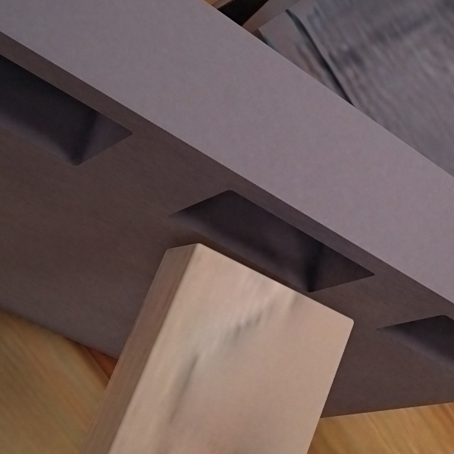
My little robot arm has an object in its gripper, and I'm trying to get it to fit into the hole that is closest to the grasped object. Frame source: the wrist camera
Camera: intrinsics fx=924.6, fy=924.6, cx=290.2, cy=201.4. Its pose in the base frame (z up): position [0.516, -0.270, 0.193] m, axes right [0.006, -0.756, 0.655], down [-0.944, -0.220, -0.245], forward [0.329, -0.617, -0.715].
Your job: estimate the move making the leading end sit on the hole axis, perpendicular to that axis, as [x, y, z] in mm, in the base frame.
[0.1, 0.5, 1.9]
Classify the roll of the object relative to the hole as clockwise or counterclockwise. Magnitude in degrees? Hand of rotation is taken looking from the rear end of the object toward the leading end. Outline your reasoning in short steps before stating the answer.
Across its leading end, its midline runs from [181, 244] to [334, 319]
Matched to the hole, that would run from [188, 243] to [325, 319]
So it's rolled about 10° counterclockwise
Final answer: counterclockwise, 10 deg
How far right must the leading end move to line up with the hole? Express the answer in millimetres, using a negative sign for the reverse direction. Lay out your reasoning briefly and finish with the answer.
Leading end at [260, 283], hole at [273, 245]
Gap along the axis ≈ 6.0 mm
Pushed straight in, it lands at [268, 249]
Its miss has a component of 3.9 px left
Scale that way ≈ 6.24 px/mm
Offset = 3.9 / 6.24 = 0.6 mm
Final answer: 0.6
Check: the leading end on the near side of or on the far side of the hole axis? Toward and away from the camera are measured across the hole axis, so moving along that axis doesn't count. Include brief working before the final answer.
Leading end at [260, 283], hole at [273, 245]
Gap along the axis ≈ 6.0 mm
Pushed straight in, it lands at [268, 249]
Its miss has a component of 4.9 px to the far side
Scale that way ≈ 2.64 px/mm
Offset = 4.9 / 2.64 = 1.9 mm
Final answer: far side
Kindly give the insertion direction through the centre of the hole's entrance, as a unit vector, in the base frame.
[0.97, -0.25, 0.00]
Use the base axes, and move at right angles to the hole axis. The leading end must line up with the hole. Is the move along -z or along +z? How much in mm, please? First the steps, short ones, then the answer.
Move right ≈ 0.6 mm, along [-0.20, -0.79, 0.58]
Move to the far side ≈ -1.8 mm, along [-0.14, -0.56, -0.82]
z: 0.6 × 0.58 + -1.8 × -0.82 = 1.8 mm
Final answer: +z, 1.8 mm
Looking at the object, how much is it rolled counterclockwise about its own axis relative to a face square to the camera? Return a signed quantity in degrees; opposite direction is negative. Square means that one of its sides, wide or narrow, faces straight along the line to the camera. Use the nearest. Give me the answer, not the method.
-22
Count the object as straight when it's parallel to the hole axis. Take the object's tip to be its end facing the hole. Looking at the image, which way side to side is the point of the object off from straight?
Right
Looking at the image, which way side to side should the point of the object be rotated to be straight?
Left
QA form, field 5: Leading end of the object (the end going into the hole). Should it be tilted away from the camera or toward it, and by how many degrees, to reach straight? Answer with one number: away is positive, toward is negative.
11°
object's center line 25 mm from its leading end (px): [200, 435]
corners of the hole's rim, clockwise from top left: [166, 216], [230, 189], [376, 274], [308, 293]
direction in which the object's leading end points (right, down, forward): [0.36, -0.89, 0.29]
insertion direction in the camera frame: [0.19, -0.86, 0.47]
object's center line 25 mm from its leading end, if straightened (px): [225, 438]
